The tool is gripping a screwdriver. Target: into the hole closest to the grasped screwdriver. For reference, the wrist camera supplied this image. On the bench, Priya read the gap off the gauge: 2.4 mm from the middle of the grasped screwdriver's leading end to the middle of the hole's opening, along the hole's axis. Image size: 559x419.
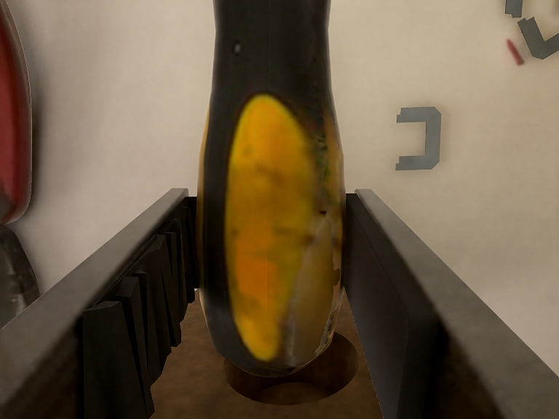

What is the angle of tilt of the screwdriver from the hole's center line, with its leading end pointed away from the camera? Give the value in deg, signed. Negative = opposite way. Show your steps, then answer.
If it were straight, the screwdriver would be seen about 57° from end-on
It's seen about 58° from end-on
Its tail end leans 58 - 57 = 1° away from the camera, so its leading end points toward the camera
Final answer: -1
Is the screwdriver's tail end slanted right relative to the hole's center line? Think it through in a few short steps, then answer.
Leading end at (271, 358)
50 mm back along its center line: (274, 152)
If it were straight, that would be at (254, 152)
The difference has a component of 19.1 px right
At about 4.52 px/mm, that's 19.1 / 4.52 = 4.2 mm
Its tail end leans asin(4.2 / 50) = 5° that way, so its leading end points left
Final answer: yes
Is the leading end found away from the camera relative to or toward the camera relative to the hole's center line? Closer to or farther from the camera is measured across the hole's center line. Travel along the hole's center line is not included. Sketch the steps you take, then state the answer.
Leading end at (271, 358), hole at (290, 357)
Gap along the axis ≈ 2.4 mm
Pushed straight in, it lands at (272, 367)
Its miss has a component of 8.6 px toward the camera
Scale that way ≈ 2.36 px/mm
Offset = 8.6 / 2.36 = 3.6 mm
Final answer: toward
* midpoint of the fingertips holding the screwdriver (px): (271, 230)
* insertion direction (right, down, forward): [0.07, 0.98, 0.18]
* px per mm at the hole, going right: 3.9
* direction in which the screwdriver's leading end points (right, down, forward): [-0.02, 0.99, 0.16]
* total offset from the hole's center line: 6.1 mm
